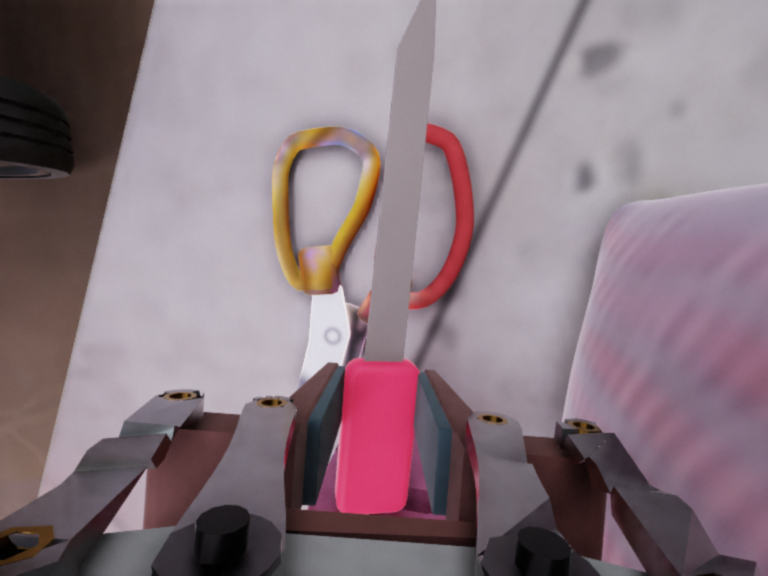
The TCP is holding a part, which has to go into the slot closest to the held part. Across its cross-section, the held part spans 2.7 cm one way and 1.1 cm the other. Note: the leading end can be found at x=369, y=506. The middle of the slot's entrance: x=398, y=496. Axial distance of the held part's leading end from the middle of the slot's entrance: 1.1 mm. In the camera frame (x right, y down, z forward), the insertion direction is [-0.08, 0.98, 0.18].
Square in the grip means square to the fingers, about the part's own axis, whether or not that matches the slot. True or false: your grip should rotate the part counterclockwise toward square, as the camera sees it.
False
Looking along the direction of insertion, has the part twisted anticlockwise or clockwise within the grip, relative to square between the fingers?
anticlockwise
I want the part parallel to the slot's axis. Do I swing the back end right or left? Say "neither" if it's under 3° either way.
neither
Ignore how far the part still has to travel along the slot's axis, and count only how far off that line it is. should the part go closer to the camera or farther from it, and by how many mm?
farther from the camera, 8.6 mm
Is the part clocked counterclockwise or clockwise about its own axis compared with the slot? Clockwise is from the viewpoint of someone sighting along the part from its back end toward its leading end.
counterclockwise
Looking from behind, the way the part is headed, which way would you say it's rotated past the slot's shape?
Counterclockwise.
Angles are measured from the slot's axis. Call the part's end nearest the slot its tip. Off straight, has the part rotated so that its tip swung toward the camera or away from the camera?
Toward the camera
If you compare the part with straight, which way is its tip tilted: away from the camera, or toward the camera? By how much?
Toward the camera, 2 degrees
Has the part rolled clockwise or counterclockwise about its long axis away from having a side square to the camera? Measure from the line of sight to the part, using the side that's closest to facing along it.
counterclockwise
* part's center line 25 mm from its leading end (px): x=375, y=445
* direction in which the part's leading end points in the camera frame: [-0.09, 0.99, 0.14]
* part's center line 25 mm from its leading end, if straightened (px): x=374, y=447
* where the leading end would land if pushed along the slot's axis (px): x=369, y=509
